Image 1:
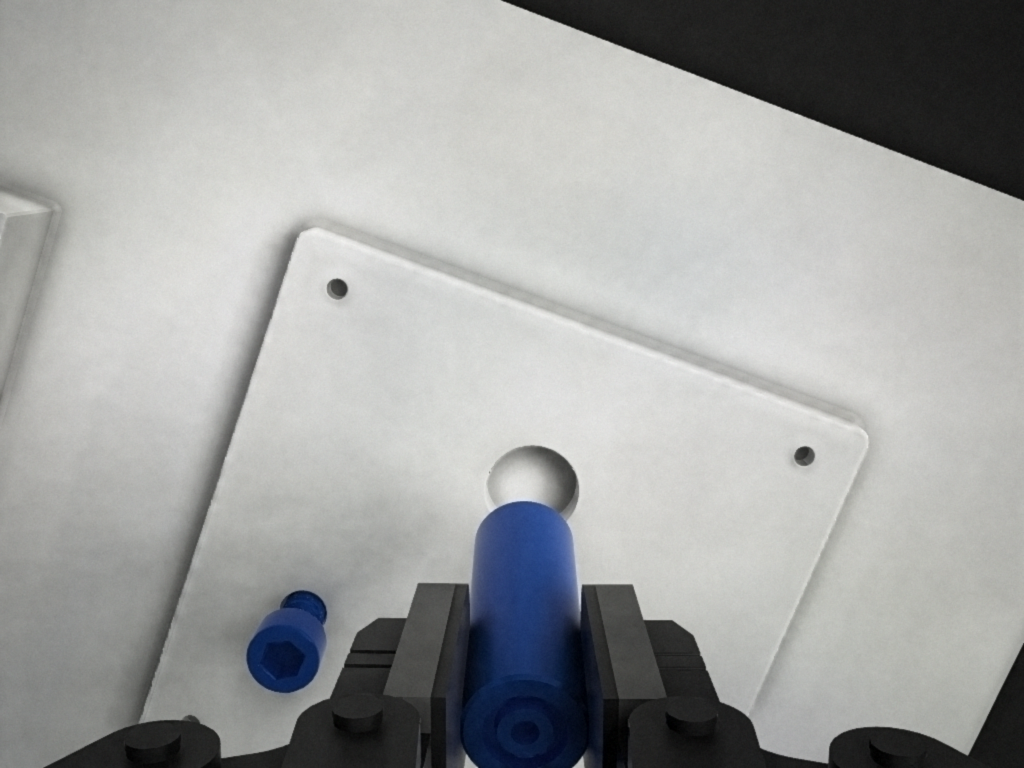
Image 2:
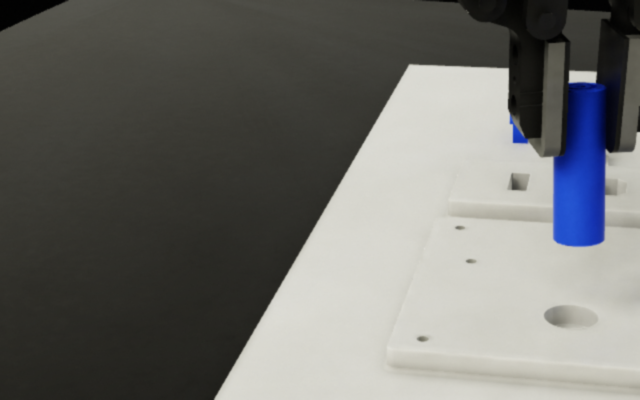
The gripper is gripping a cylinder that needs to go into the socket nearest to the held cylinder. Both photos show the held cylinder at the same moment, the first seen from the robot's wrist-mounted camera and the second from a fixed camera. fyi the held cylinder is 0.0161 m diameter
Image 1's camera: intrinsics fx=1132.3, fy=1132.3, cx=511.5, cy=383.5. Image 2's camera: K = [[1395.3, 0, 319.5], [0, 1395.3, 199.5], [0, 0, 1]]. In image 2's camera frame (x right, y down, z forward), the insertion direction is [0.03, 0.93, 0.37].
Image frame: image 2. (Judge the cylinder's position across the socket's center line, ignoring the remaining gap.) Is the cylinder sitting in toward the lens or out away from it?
out
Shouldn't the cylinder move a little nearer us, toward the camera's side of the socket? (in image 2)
Yes
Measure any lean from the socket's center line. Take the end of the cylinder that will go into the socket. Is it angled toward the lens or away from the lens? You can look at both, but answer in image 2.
Toward the lens
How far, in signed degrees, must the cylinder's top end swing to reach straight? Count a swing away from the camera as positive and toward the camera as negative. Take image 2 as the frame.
-7.2°
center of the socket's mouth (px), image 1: (531, 491)
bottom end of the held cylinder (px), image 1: (524, 544)
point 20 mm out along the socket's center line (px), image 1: (533, 526)
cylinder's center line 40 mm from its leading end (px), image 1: (525, 688)
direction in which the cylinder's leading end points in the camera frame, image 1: [0.01, -0.33, 0.94]
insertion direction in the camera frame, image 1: [0.00, -0.20, 0.98]
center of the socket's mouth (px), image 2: (571, 316)
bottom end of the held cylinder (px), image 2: (578, 240)
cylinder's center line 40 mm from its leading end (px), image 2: (579, 115)
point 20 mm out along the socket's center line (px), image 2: (573, 259)
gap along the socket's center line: 26.3 mm
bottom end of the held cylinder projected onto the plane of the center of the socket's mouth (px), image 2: (575, 314)
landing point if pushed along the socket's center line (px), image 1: (523, 495)
